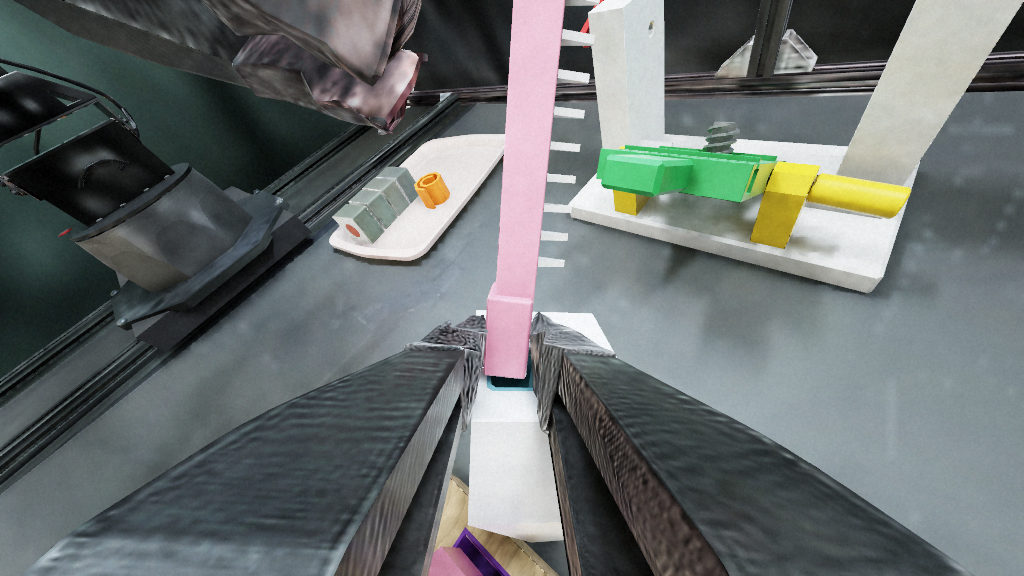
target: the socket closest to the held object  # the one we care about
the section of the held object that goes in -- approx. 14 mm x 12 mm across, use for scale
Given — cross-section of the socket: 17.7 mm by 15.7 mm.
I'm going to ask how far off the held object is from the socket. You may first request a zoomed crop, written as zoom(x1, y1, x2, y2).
zoom(350, 180, 620, 450)
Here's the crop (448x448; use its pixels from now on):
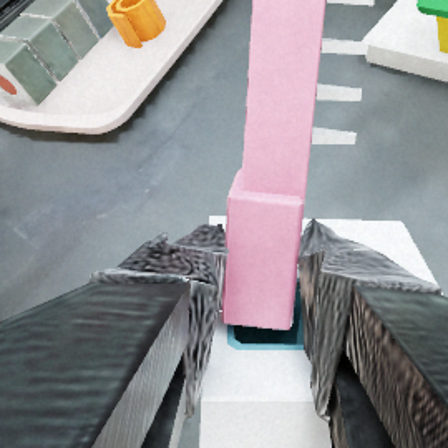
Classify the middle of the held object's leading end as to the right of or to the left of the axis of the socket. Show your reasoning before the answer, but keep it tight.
Leading end at (259, 306), socket at (275, 310)
Gap along the axis ≈ 3.1 mm
Pushed straight in, it lands at (258, 320)
Its miss has a component of 16.8 px to the left
Scale that way ≈ 5.44 px/mm
Offset = 16.8 / 5.44 = 3.1 mm
Answer: left
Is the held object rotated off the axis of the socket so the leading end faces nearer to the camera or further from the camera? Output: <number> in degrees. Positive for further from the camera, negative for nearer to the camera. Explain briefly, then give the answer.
Leading end at (259, 306)
50 mm back along its center line: (282, 17)
If it were straight, that would be at (284, 21)
The difference has a component of 6.0 px further from the camera
At about 1.27 px/mm, that's 6.0 / 1.27 = 4.7 mm
Its back end leans asin(4.7 / 50) = 5° that way, so its leading end points nearer to the camera
Answer: -5
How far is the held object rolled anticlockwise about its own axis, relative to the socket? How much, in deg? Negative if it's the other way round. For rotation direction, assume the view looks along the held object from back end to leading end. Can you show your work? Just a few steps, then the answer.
Across its leading end, its midline runs from (225, 303) to (292, 310)
Matched to the socket, that would run from (225, 306) to (292, 307)
So it's rolled about 9° clockwise
Answer: -9
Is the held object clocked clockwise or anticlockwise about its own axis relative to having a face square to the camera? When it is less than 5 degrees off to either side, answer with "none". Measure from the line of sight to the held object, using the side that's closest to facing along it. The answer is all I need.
none
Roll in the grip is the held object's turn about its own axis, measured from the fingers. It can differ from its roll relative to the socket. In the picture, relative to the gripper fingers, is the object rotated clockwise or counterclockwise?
It's rotated clockwise.
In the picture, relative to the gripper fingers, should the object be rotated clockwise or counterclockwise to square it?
It should be rotated counterclockwise.
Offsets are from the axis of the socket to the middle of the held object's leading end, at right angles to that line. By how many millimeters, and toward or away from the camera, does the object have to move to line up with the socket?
3.2 mm away from the camera.
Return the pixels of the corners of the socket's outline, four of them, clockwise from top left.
(232, 280), (310, 282), (325, 344), (234, 344)
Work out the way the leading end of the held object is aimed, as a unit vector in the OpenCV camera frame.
[-0.07, 0.93, 0.35]
